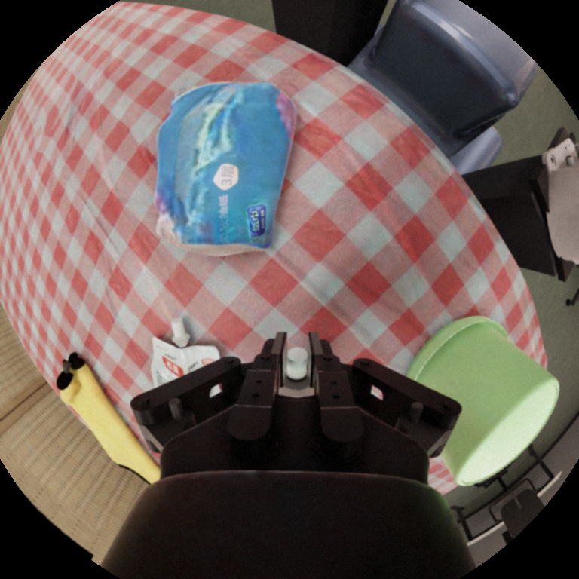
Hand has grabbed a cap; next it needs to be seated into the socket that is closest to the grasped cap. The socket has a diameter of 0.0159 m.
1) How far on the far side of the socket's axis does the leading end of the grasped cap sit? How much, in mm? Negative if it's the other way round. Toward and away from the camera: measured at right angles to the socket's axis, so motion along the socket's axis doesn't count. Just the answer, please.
0.6
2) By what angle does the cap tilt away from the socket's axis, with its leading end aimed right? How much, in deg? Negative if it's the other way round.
-2.0
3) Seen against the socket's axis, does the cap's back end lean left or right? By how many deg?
right, 2.0°
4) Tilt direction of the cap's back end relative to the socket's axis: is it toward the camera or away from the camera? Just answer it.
away
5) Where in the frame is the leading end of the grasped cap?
[296, 371]
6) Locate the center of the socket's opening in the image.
[296, 372]
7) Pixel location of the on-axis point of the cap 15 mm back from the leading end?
[297, 357]
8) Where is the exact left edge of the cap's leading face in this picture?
[285, 370]
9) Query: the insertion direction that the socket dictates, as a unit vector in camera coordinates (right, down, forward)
[0.01, 0.78, 0.63]
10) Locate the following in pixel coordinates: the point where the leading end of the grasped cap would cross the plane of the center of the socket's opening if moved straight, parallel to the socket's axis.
[296, 372]
